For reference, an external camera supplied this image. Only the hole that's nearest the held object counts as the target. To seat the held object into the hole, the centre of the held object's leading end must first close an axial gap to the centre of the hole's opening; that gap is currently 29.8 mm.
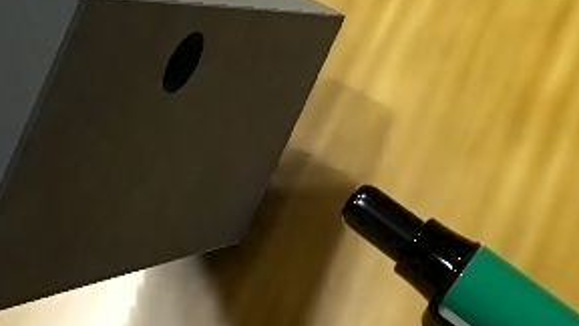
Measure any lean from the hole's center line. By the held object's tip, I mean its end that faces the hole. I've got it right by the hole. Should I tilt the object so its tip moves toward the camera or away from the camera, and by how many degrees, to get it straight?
Tip away from the camera, 7°
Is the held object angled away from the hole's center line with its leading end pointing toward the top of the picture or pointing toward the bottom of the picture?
Up
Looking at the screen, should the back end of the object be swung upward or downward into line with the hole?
upward
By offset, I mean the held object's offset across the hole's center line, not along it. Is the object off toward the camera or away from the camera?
away from the camera
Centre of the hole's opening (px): [183, 62]
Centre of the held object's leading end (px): [350, 198]
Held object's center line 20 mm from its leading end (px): [469, 285]
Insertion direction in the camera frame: [-0.86, -0.45, 0.26]
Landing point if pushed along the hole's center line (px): [171, 99]
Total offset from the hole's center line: 6.1 mm
